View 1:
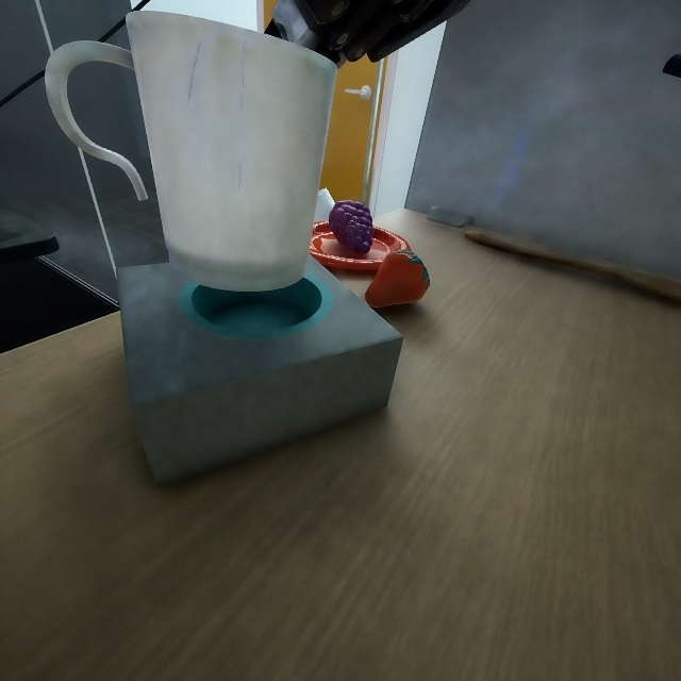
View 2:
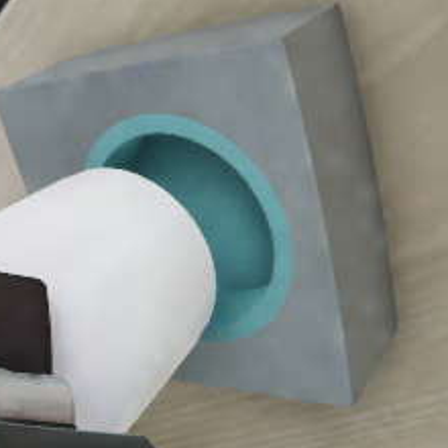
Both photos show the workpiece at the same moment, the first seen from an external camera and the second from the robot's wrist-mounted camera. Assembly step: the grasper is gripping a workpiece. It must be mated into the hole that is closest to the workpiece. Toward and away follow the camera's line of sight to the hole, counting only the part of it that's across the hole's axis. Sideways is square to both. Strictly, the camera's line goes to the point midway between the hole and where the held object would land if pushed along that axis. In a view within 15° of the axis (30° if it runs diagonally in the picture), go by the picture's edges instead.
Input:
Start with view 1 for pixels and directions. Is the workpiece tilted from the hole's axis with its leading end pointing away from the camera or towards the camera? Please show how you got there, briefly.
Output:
If it were straight, the workpiece would be seen about 67° from end-on
It's seen about 70° from end-on
Its rear end leans 70 - 67 = 3° away from the camera, so its leading end points towards the camera
Final answer: towards
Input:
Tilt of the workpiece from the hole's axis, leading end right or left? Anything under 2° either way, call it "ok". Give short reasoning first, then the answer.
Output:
Leading end at [240, 264]
50 mm back along its center line: [242, 149]
If it were straight, that would be at [232, 149]
The difference has a component of 9.2 px right
At about 2.51 px/mm, that's 9.2 / 2.51 = 3.7 mm
Its rear end leans asin(3.7 / 50) = 4° that way, so its leading end points left
Final answer: left
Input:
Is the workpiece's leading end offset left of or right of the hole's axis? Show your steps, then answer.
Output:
Leading end at [240, 264], hole at [259, 295]
Gap along the axis ≈ 19.0 mm
Pushed straight in, it lands at [243, 298]
Its miss has a component of 16.0 px left
Scale that way ≈ 1.95 px/mm
Offset = 16.0 / 1.95 = 8.2 mm
Final answer: left
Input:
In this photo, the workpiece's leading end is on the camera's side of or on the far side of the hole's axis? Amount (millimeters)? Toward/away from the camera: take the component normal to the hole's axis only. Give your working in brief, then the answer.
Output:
View 1: leading end at [240, 264], hole at [259, 295]
View 2: leading end at [124, 265], hole at [178, 235]
Let g be the gap along the axis, d the offset away from view 1's camera, and s the offset to the right in view 1
s ≈ -8.2 mm
In view 1 it looks 15.1 mm out along the axis: 0.88 g + 0.47 d + 0.01 s = 15.1
In view 2 it looks 18.9 mm out along the axis: 0.69 g - 0.54 d - 0.48 s = 18.9
Solving: g = 19.1 mm, d = -3.4 mm
Final answer: camera's side, 3.4 mm
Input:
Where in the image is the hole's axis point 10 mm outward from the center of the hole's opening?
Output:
[258, 277]
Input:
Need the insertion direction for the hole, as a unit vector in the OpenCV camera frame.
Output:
[-0.10, 0.82, 0.57]
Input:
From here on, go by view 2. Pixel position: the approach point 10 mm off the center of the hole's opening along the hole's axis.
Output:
[162, 249]
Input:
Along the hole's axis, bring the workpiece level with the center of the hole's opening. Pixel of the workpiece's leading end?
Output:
[157, 237]
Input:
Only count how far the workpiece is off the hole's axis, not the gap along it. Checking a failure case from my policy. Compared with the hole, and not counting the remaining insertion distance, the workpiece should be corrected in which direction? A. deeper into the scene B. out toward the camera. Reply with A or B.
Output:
B
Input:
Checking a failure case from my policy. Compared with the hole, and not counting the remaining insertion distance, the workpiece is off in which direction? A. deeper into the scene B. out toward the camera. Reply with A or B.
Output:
A
